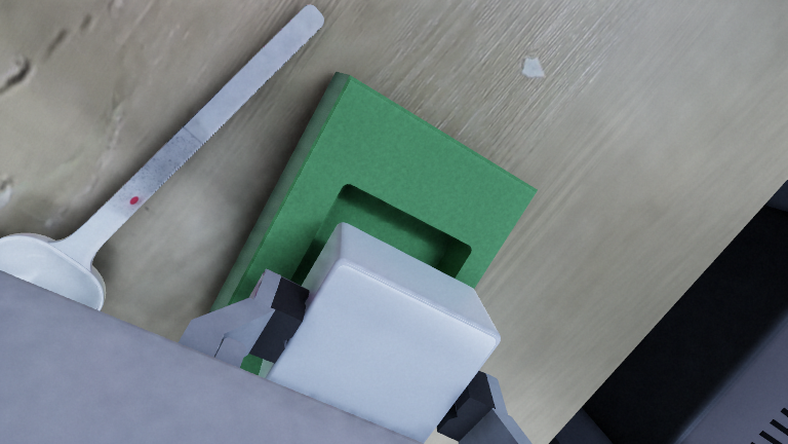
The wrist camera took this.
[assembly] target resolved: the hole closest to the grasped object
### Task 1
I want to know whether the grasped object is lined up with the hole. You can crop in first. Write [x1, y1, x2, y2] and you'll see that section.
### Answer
[160, 44, 560, 444]
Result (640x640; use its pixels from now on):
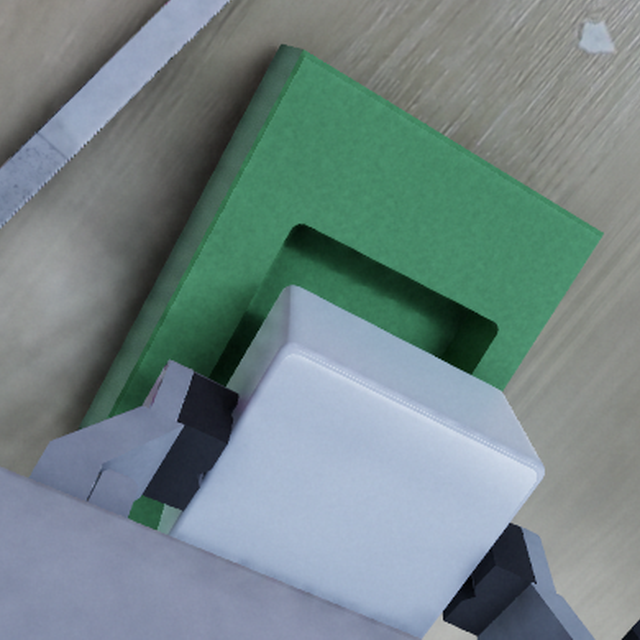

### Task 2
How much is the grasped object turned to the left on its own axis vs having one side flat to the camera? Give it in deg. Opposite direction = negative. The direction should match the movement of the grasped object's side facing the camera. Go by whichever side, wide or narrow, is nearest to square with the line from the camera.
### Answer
-35

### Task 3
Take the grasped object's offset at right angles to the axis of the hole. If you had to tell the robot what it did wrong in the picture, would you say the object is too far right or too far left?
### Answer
I'd say it's too far left.

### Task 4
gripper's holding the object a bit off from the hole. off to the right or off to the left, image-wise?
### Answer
to the left

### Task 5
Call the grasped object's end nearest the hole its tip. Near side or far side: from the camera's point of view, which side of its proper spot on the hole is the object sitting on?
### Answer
Far side

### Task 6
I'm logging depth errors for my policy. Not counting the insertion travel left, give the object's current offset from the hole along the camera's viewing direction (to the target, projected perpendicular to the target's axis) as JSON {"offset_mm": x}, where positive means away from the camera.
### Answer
{"offset_mm": 6.7}

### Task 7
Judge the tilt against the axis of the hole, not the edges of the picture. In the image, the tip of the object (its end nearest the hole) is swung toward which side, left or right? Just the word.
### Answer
right

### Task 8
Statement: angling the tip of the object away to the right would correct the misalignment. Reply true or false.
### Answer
false
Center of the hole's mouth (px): [344, 379]
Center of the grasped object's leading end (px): [337, 439]
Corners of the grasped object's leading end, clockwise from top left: [287, 280], [508, 393], [379, 574], [167, 486]
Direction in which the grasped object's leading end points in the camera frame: [-0.10, -0.35, 0.93]
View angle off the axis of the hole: 29°
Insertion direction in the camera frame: [-0.23, -0.33, 0.92]
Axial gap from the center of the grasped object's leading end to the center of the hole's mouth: 12.4 mm
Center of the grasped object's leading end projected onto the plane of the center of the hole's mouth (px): [328, 412]
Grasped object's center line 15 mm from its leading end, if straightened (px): [351, 477]
